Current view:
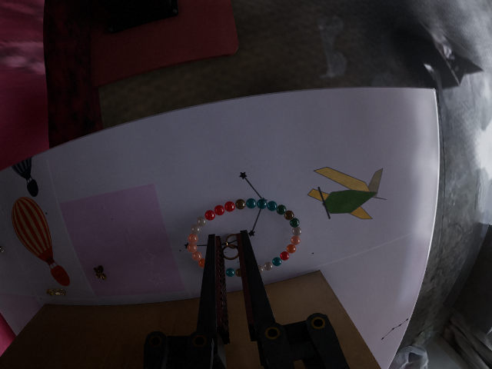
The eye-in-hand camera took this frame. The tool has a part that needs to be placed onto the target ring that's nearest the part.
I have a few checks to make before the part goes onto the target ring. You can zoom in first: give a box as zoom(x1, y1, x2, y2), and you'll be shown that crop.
zoom(190, 190, 290, 290)
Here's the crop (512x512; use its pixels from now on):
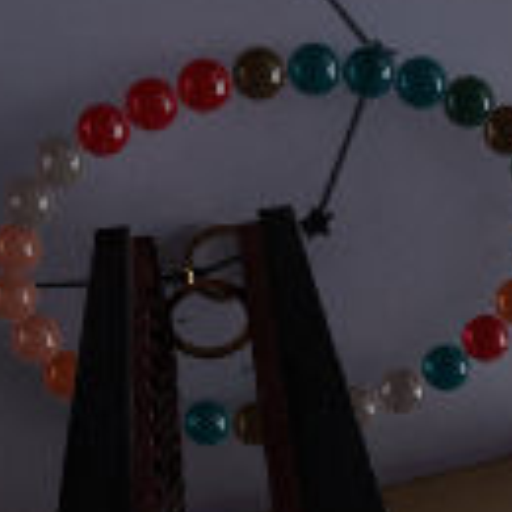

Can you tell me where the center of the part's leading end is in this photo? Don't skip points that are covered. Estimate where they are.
(206, 315)

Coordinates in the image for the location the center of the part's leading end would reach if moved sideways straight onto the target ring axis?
(234, 318)

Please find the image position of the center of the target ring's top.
(227, 268)

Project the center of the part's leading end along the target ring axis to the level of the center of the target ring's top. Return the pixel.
(201, 266)

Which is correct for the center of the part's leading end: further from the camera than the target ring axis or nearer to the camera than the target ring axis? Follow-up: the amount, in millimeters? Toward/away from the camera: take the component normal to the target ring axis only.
Nearer, 0.9 mm

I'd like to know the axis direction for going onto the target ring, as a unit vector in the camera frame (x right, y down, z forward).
[-0.11, -0.19, 0.98]
